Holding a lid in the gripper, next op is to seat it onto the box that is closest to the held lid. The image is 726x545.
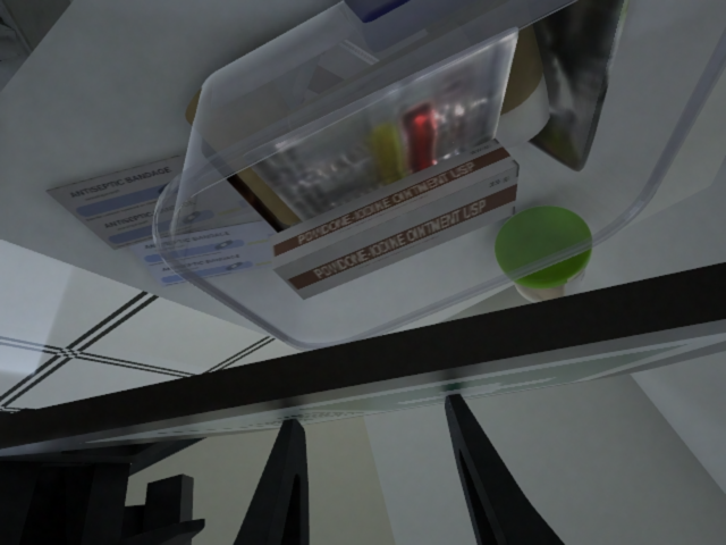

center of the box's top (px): [451, 230]
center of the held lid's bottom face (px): [382, 386]
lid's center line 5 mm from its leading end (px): [385, 402]
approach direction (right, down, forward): [-0.26, -0.77, 0.58]
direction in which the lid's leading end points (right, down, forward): [-0.13, -0.90, 0.43]
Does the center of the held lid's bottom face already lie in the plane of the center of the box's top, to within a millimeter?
no
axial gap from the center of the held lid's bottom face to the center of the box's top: 44.2 mm
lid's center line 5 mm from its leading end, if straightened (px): [387, 401]
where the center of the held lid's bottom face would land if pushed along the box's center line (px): [351, 281]
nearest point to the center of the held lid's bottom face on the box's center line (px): [512, 331]
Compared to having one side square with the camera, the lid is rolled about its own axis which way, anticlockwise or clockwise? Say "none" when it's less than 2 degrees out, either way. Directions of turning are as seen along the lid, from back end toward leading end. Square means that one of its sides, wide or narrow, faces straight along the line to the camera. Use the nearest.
anticlockwise
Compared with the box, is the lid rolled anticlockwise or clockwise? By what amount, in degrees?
anticlockwise, 1.0 degrees
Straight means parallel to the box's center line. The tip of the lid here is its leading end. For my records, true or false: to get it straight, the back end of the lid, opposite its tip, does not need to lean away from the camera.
True
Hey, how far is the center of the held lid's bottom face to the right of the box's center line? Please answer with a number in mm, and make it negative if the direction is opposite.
-44.4
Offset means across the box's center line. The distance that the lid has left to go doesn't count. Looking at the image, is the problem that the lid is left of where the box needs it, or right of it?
It's left of it.
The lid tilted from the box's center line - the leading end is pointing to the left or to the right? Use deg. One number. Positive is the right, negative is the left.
10.7
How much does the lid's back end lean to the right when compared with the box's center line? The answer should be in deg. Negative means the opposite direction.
-10.7
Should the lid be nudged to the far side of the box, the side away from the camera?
No
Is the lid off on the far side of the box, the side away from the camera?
Yes
